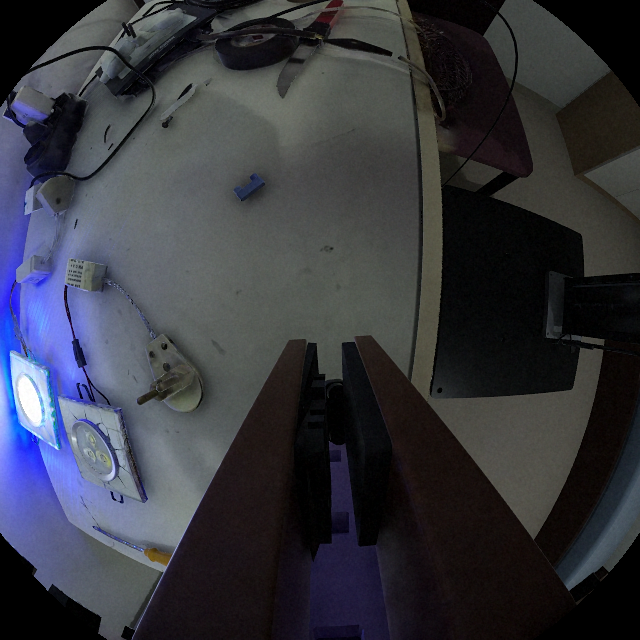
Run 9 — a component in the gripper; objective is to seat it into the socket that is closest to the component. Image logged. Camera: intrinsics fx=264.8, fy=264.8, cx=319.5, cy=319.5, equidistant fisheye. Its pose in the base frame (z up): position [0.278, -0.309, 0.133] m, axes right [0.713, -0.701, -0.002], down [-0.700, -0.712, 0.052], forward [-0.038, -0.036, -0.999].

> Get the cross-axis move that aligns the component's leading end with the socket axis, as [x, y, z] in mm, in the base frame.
[-1.6, 1.5, -1.9]
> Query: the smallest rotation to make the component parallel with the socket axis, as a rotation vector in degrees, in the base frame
[-1, 0, 0]
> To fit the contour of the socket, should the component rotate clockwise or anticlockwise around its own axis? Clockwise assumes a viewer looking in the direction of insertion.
clockwise
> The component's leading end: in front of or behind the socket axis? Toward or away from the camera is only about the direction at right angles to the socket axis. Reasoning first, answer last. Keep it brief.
Leading end at (337, 441), socket at (332, 522)
Gap along the axis ≈ 34.1 mm
Pushed straight in, it lands at (340, 526)
Its miss has a component of 3.9 px toward the viewer
Scale that way ≈ 2.04 px/mm
Offset = 3.9 / 2.04 = 1.9 mm
So: in front
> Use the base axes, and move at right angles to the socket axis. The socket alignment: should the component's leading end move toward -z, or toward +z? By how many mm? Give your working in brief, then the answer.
Move to the right ≈ -2.3 mm, along [0.75, -0.66, 0.03]
Move away from the viewer ≈ 1.9 mm, along [0.02, -0.02, -1.00]
z: -2.3 × 0.03 + 1.9 × -1.0 = -2.0 mm
So: -z, 2.0 mm
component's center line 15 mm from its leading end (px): (335, 389)
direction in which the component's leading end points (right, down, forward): [0.05, 1.00, 0.06]
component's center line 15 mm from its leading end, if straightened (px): (335, 389)
